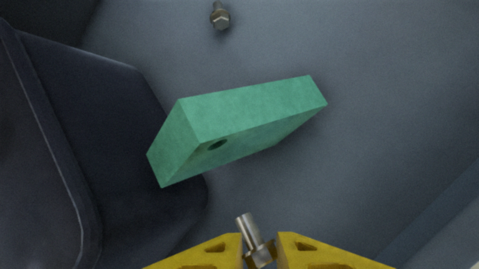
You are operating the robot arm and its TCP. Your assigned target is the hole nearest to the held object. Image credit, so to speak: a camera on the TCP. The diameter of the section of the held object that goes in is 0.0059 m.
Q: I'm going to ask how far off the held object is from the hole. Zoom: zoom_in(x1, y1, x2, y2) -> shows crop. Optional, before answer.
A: zoom_in(160, 89, 340, 269)
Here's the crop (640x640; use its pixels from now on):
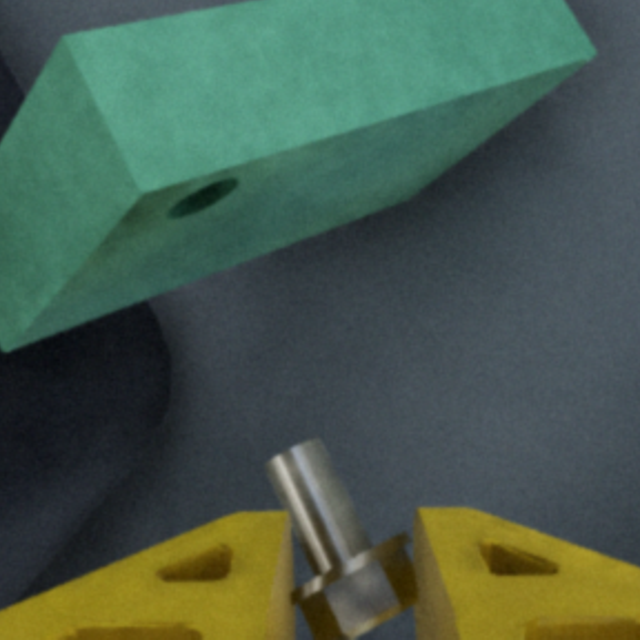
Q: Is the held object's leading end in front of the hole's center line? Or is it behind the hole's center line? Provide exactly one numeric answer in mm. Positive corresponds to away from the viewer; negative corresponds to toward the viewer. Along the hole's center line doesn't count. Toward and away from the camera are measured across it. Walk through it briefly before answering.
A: Leading end at (292, 452), hole at (203, 198)
Gap along the axis ≈ 25.3 mm
Pushed straight in, it lands at (175, 220)
Its miss has a component of 7.0 px away from the viewer
Scale that way ≈ 2.35 px/mm
Offset = 7.0 / 2.35 = 3.0 mm
=> 3.0
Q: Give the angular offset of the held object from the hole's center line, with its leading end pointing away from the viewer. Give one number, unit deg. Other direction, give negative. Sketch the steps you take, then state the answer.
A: If it were straight, the held object would be seen about 90° from end-on
It's seen about 83° from end-on
Its tail end leans 90 - 83 = 7° toward the viewer, so its leading end points away from the viewer
=> 7
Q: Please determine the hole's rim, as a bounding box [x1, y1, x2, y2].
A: [166, 178, 239, 219]
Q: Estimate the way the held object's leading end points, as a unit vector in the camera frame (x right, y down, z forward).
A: [-0.44, -0.82, 0.36]
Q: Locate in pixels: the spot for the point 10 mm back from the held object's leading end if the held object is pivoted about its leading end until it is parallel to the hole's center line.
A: (342, 551)
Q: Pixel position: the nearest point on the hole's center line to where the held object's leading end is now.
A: (324, 435)
